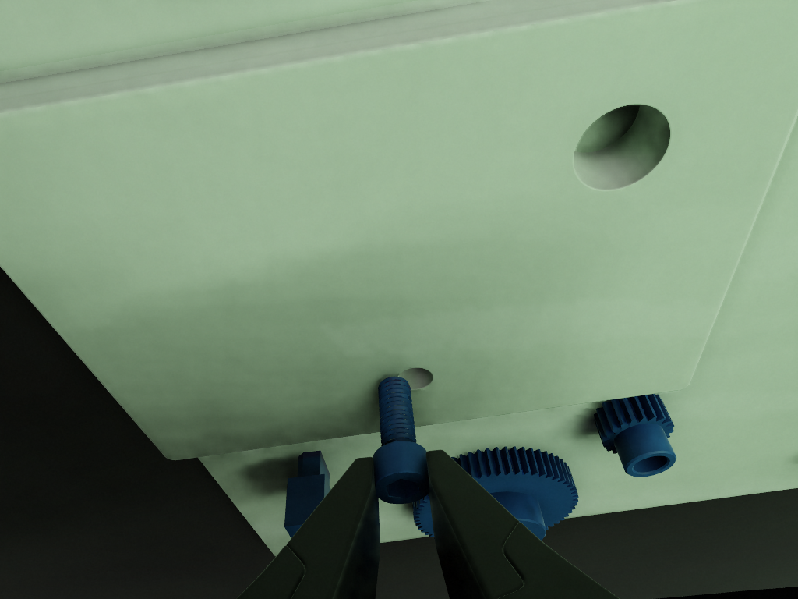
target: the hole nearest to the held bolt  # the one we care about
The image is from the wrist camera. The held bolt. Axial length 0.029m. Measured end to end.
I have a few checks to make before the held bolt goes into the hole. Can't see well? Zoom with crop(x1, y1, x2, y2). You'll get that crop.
crop(310, 340, 490, 520)
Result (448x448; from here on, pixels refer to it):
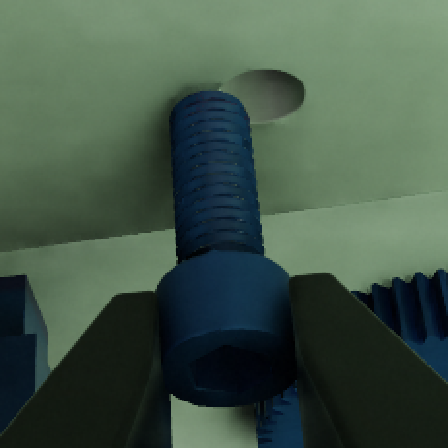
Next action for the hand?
Swing the held bolt's rear end 5° away from the viewer, pivoting on its leading end. Shift the held bolt 5.5 mm to the right. Then slide it straight in.
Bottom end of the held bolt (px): (209, 117)
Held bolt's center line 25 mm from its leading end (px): (228, 334)
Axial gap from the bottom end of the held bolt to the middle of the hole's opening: 2.0 mm
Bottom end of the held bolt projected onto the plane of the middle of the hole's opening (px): (207, 101)
